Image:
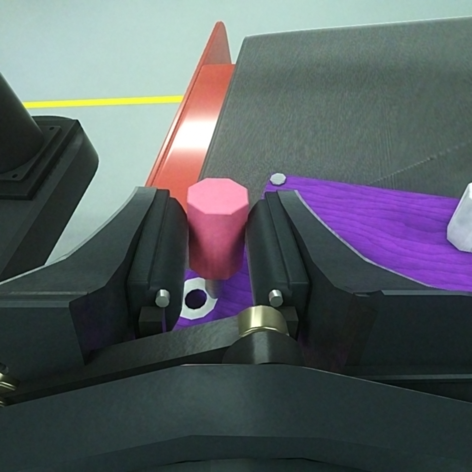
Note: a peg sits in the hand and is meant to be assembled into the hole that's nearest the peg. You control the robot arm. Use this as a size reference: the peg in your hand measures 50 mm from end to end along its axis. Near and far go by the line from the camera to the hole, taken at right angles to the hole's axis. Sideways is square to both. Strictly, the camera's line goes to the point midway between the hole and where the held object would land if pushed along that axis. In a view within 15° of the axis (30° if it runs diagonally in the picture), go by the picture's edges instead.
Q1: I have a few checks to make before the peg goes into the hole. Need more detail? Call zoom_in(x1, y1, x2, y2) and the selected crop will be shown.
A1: zoom_in(150, 230, 260, 340)
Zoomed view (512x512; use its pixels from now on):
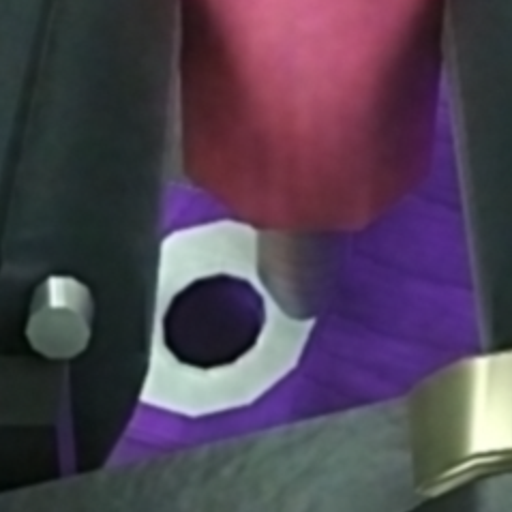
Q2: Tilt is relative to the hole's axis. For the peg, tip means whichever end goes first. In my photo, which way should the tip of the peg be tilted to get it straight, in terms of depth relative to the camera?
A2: Away from the camera
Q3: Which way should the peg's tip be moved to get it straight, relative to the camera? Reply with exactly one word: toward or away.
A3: away
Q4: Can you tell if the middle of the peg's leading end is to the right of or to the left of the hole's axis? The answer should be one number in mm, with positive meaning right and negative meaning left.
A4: 8
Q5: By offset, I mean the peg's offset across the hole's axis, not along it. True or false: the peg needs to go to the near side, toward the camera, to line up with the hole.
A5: False
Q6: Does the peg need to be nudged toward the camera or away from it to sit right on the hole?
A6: Away from it
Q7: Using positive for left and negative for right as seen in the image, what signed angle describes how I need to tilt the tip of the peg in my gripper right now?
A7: -16°
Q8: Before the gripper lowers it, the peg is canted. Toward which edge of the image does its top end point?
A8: Right
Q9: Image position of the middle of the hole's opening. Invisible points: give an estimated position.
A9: (210, 314)
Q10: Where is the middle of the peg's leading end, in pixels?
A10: (301, 303)
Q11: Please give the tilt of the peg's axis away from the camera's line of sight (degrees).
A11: 38
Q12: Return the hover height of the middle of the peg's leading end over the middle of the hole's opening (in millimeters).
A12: 5
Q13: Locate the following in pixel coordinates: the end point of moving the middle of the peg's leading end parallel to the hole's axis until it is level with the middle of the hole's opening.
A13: (311, 326)
